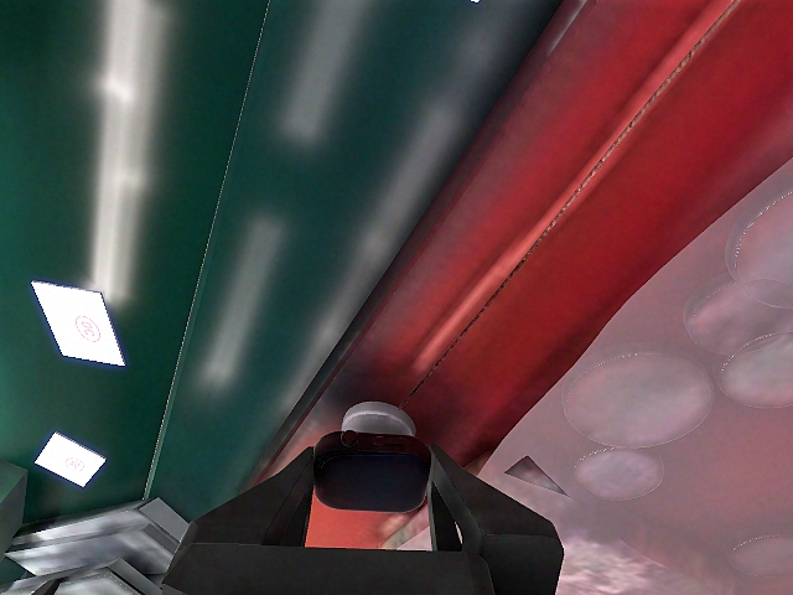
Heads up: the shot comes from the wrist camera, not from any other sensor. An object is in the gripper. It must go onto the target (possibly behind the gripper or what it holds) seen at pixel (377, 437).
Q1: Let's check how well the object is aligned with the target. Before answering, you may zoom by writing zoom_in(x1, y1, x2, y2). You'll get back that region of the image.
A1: zoom_in(300, 360, 460, 520)
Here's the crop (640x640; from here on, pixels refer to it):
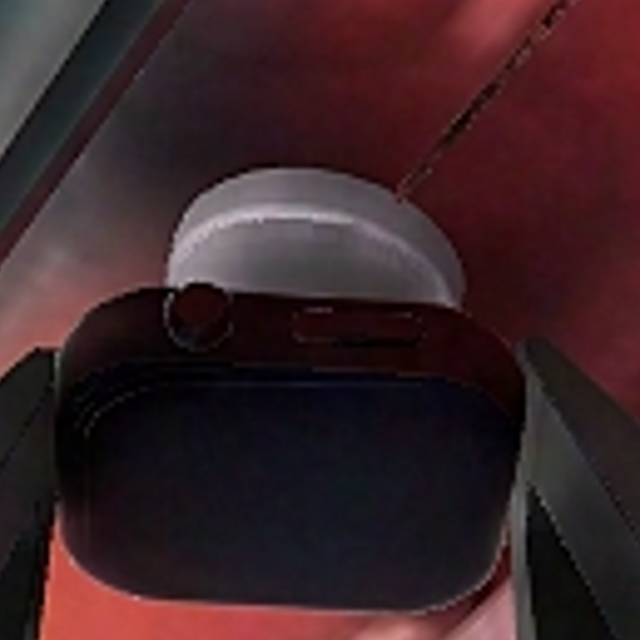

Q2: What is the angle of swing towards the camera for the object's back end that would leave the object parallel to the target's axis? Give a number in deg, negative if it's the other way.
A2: -2

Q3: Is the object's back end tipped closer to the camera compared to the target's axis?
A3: Yes

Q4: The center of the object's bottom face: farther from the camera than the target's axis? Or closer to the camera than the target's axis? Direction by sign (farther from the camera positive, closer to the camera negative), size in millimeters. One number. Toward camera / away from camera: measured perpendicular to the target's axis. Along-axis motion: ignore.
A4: +1.7

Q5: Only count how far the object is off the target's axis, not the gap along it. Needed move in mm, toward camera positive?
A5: 1.7 mm
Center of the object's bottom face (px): [289, 400]
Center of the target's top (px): [309, 311]
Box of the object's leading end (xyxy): [81, 267, 514, 519]
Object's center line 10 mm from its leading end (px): [283, 491]
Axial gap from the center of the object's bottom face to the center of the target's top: 9.4 mm
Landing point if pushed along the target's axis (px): [307, 321]
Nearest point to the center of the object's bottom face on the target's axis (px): [292, 390]
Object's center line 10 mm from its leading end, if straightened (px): [269, 491]
